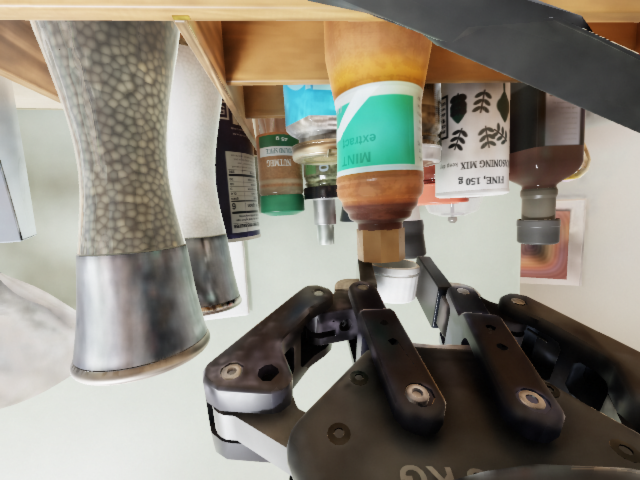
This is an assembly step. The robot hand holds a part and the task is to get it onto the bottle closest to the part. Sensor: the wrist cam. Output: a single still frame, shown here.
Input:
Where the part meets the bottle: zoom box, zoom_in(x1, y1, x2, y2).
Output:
zoom_in(340, 220, 470, 350)
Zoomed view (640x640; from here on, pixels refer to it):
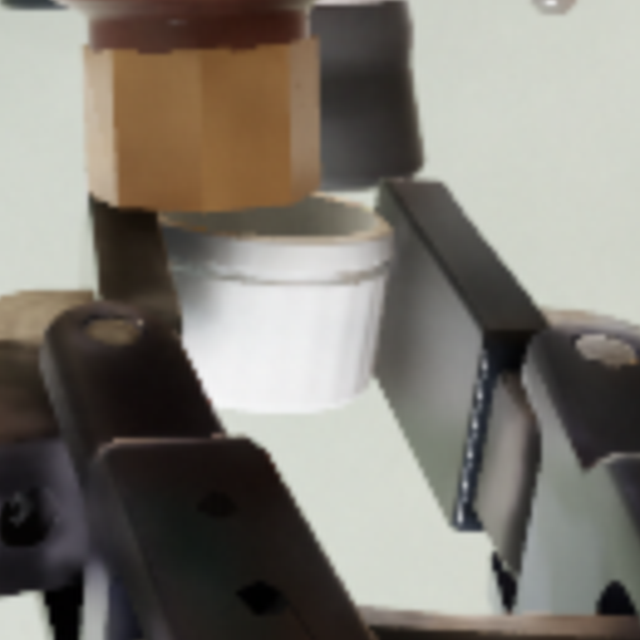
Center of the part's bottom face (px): (257, 209)
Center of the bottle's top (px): (202, 190)
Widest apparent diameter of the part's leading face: 274 px
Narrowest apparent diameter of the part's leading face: 55 px
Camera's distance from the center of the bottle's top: 15.9 cm
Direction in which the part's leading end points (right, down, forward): [0.04, -0.99, -0.15]
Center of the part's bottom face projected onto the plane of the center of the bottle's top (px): (256, 176)
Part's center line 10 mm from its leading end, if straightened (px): (260, 295)
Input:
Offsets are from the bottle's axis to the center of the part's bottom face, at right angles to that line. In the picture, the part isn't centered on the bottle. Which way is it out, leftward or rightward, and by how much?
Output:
Rightward, 5.9 mm
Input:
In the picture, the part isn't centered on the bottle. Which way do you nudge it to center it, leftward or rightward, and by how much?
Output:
Leftward, 5.9 mm
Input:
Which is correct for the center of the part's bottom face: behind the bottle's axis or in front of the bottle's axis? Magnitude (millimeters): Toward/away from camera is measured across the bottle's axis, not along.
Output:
Unclear from this view: probably between 5.0 mm behind and 18.0 mm behind. I'd look again from closer, or from another side.
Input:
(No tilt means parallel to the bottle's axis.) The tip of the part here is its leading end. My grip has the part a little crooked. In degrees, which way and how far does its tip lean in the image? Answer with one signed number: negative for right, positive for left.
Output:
-6°
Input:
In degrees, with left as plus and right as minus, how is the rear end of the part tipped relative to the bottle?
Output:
+6°
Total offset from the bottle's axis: 10.5 mm
